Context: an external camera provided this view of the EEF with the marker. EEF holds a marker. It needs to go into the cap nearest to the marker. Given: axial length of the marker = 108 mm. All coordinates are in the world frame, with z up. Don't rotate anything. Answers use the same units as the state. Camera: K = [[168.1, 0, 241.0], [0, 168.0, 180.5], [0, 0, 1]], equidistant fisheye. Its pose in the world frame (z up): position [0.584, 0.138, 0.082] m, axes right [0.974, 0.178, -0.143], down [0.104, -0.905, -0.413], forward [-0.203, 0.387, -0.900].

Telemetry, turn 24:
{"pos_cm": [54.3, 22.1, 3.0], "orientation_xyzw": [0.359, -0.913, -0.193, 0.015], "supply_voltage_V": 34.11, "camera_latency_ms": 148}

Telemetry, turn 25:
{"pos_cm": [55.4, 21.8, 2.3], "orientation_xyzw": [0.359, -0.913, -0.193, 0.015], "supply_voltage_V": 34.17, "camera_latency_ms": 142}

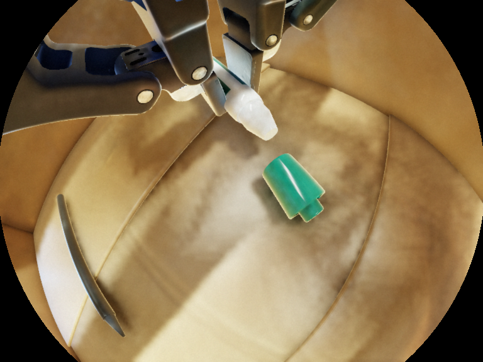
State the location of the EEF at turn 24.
[54.3, 22.1, 3.0]

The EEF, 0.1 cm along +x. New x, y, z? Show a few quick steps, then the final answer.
Now at [55.4, 21.8, 2.3]
Move by [0.1, 0.0, 0.0]
x: 55.4 + 0.1 = 55.5
y: 21.8 + 0.0 = 21.8
z: 2.3 + 0.0 = 2.3
Answer: [55.5, 21.8, 2.3]
